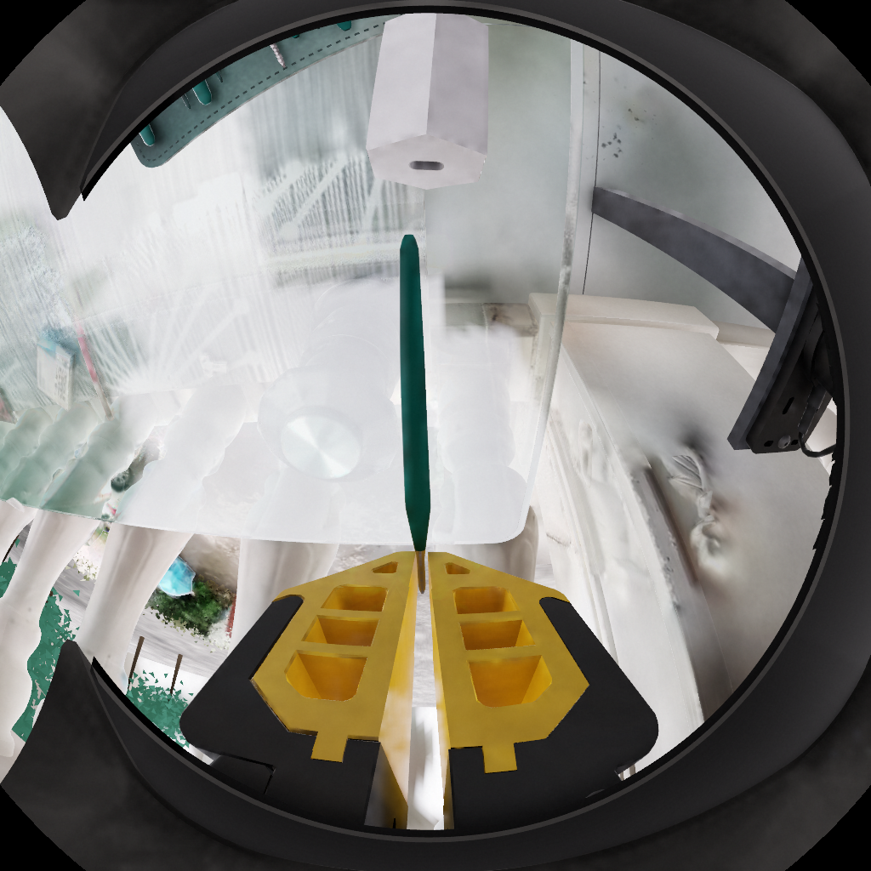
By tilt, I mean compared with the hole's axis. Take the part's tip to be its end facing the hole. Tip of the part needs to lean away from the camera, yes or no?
Yes
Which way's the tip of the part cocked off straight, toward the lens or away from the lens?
Toward
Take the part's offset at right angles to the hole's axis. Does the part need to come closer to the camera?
No.
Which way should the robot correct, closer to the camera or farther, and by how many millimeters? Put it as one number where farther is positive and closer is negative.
+4.6 mm
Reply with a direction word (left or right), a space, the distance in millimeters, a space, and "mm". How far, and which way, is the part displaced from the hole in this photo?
left 2.6 mm
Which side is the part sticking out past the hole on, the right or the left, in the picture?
left
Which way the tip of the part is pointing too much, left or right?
It points too much to the left.
